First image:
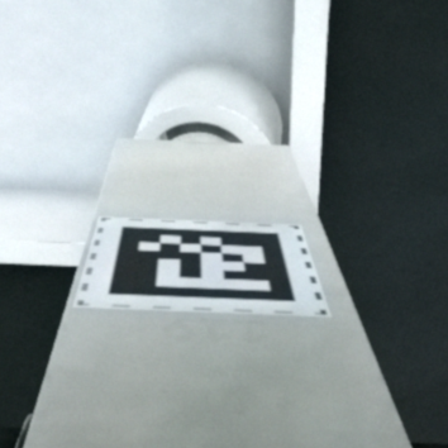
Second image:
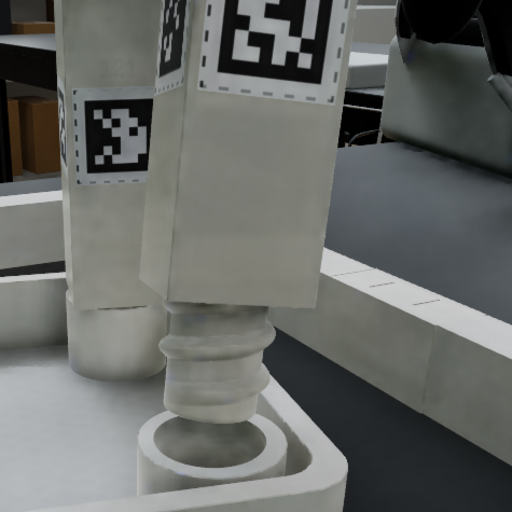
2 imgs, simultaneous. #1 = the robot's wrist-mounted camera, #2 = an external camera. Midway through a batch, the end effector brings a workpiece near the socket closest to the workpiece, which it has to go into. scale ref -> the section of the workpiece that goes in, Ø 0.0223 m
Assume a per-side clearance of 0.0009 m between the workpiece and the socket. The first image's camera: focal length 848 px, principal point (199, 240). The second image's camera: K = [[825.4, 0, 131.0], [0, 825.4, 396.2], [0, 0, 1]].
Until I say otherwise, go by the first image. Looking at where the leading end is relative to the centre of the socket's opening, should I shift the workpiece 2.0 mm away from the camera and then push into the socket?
Not yet. Tilt the workpiece's rear end 5° left and 11° away from the camera, pivoting on its leading end. Then make that move, and push it straight in.
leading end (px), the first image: (198, 178)
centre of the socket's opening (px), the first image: (199, 174)
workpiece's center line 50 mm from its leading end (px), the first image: (201, 278)
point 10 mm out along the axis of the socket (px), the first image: (194, 197)
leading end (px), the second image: (209, 410)
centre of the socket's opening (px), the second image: (209, 438)
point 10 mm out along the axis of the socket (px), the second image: (211, 397)
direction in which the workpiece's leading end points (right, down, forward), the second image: [-0.08, 0.96, 0.27]
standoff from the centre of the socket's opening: 5.7 mm
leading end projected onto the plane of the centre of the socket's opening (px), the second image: (208, 433)
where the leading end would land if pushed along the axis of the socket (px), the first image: (201, 166)
